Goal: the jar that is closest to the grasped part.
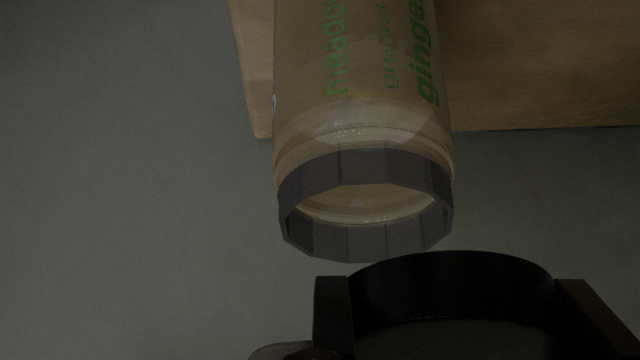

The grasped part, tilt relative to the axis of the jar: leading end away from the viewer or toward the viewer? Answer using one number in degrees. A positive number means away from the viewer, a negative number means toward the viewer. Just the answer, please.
-1
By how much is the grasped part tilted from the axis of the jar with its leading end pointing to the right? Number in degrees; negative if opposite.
1
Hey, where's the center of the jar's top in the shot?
[366, 225]
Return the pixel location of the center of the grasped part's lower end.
[443, 295]
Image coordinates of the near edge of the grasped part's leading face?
[444, 249]
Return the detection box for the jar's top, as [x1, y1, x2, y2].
[280, 180, 453, 263]
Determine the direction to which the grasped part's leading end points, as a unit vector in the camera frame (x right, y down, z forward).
[0.00, -0.86, 0.50]
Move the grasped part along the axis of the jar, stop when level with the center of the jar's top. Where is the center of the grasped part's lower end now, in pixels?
[435, 220]
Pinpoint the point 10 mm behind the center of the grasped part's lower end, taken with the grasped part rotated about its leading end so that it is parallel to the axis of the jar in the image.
[447, 337]
